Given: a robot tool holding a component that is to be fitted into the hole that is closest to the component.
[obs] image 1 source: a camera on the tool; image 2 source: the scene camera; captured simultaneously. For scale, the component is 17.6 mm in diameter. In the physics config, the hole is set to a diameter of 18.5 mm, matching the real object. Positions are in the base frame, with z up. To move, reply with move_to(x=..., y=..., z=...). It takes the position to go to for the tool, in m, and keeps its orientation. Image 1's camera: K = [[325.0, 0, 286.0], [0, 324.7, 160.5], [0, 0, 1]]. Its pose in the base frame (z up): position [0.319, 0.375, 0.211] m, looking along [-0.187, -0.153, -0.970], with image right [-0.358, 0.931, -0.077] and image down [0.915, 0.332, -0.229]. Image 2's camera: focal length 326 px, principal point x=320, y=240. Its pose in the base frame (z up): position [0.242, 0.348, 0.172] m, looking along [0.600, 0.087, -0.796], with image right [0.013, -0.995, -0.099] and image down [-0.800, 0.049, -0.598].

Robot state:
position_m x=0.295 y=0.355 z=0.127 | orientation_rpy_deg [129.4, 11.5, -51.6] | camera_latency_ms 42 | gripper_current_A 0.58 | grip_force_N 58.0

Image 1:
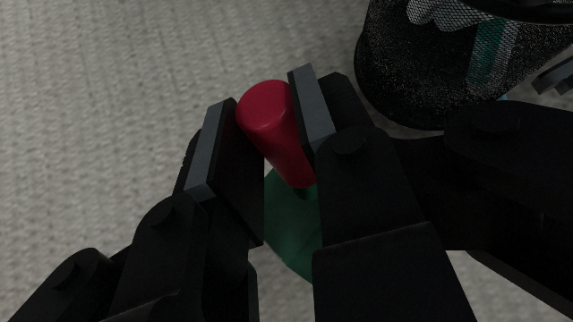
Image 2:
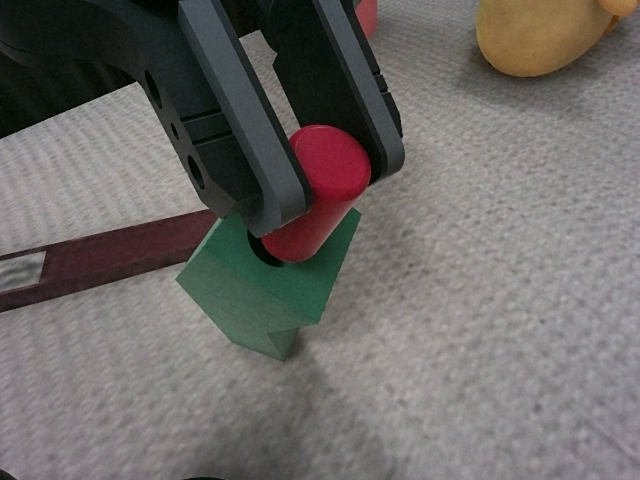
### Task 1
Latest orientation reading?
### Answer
[129.4, 11.5, -51.6]
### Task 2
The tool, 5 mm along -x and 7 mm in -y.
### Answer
move_to(x=0.290, y=0.348, z=0.127)
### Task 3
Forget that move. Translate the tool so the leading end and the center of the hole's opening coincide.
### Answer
move_to(x=0.297, y=0.359, z=0.124)
